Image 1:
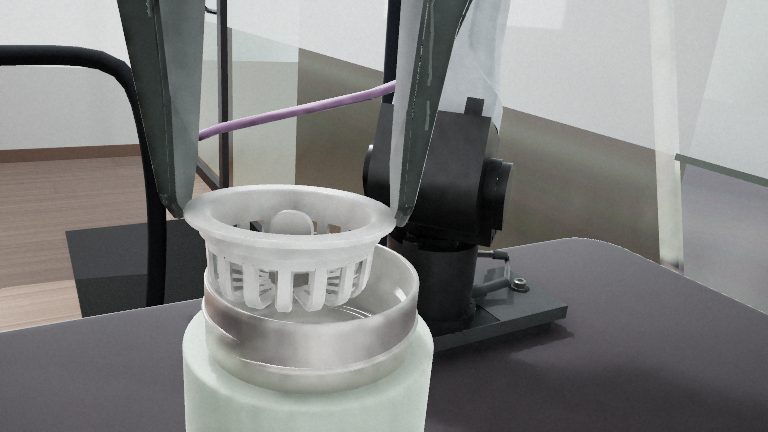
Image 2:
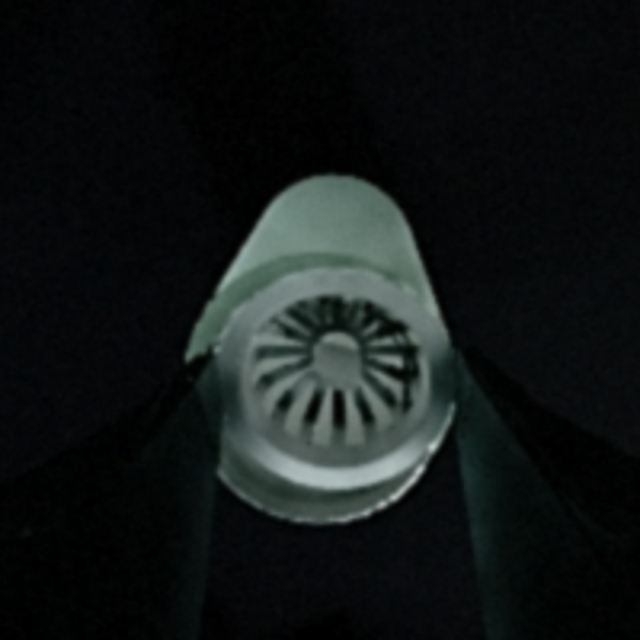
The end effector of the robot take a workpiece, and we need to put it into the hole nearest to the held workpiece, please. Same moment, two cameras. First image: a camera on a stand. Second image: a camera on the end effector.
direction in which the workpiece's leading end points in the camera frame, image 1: [-0.08, 0.96, 0.27]
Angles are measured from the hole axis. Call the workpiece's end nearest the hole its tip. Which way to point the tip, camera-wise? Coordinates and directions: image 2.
Away from the camera.
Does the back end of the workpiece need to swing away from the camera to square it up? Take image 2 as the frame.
No
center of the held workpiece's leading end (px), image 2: (337,348)
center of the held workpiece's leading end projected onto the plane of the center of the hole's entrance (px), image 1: (289,301)
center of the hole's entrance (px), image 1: (314,271)
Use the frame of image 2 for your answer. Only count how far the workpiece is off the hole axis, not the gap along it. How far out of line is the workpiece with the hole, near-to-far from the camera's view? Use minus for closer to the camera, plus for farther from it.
-16 mm
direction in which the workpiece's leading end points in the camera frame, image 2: [-0.03, -0.31, 0.95]
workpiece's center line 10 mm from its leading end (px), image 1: (291,241)
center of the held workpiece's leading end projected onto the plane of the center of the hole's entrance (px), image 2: (337,343)
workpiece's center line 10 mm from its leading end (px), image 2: (336,369)
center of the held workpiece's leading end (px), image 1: (289,286)
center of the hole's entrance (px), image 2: (316,415)
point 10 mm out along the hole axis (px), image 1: (315,232)
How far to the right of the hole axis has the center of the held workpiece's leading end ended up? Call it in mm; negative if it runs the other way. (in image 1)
-5
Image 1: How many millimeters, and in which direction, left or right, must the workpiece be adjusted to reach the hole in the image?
5 mm, right
